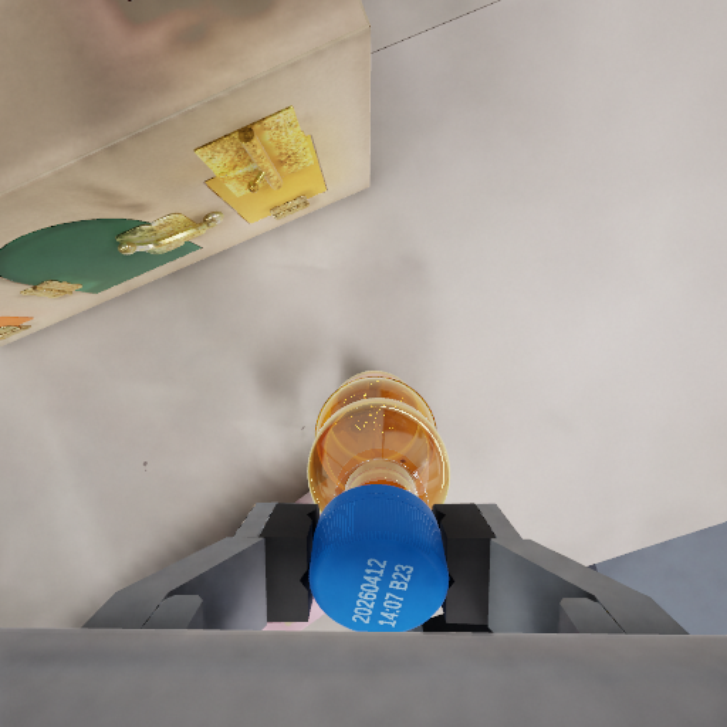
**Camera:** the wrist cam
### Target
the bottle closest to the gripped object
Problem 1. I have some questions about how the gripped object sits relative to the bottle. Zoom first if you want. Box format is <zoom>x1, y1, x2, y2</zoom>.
<zoom>190, 340, 490, 640</zoom>
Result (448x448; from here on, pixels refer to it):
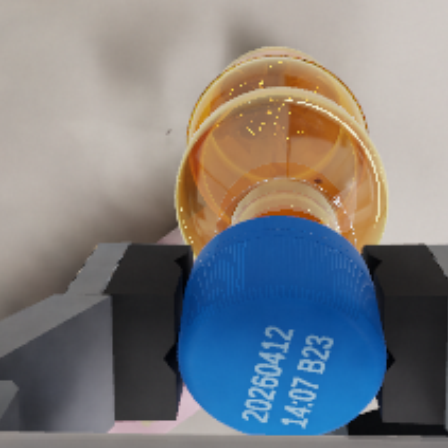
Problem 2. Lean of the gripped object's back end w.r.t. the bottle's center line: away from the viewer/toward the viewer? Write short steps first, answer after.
Leading end at (279, 288)
10 mm back along its center line: (280, 344)
If it were straight, that would be at (281, 329)
The difference has a component of 16.2 px away from the viewer
At about 6.9 px/mm, that's 16.2 / 6.9 = 2.3 mm
Its back end leans asin(2.3 / 10) = 13° that way, so its leading end points toward the viewer
Answer: away
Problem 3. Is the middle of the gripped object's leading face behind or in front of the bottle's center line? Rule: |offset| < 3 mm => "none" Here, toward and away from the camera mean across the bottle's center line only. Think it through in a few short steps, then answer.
Leading end at (279, 288), bottle at (285, 254)
Gap along the axis ≈ 32.0 mm
Pushed straight on, it lands at (276, 204)
Its miss has a component of 50.9 px toward the viewer
Scale that way ≈ 4.46 px/mm
Offset = 50.9 / 4.46 = 11.4 mm
Answer: in front
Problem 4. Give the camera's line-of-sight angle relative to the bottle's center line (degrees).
28
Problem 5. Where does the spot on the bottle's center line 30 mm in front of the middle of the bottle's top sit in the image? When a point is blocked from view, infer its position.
(291, 348)
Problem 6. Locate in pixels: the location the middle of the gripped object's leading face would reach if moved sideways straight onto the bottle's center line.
(292, 357)
